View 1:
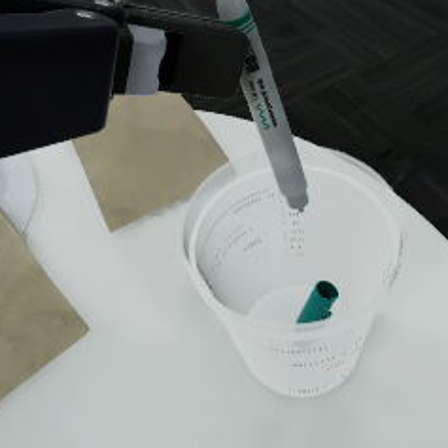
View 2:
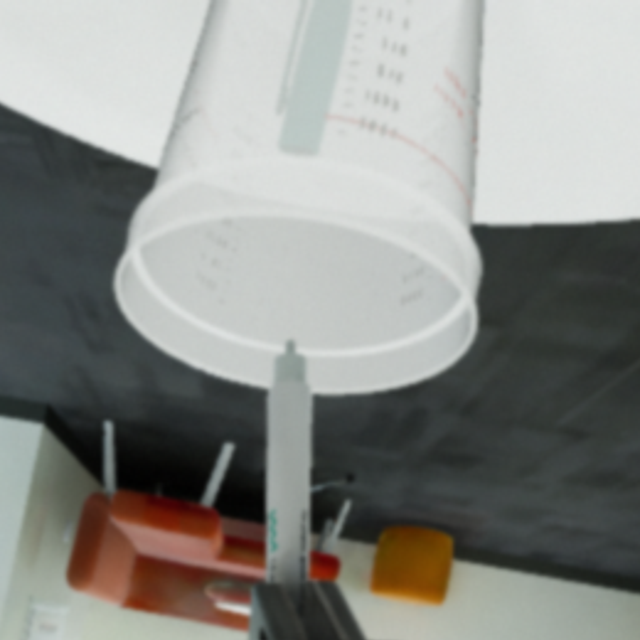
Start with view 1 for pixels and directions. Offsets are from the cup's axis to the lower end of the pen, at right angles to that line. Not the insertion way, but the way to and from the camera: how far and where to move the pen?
5 mm closer to the camera

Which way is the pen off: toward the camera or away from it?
Away from the camera, 5 mm.

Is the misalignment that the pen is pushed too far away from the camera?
Yes

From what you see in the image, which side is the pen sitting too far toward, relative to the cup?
The right

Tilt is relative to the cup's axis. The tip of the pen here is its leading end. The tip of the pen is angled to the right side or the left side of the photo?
It is angled to the right side.

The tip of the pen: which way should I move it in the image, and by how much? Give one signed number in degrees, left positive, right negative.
11°

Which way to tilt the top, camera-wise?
Toward the camera.

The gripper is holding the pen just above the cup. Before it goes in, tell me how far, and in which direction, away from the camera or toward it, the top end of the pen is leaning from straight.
4 degrees, away from the camera
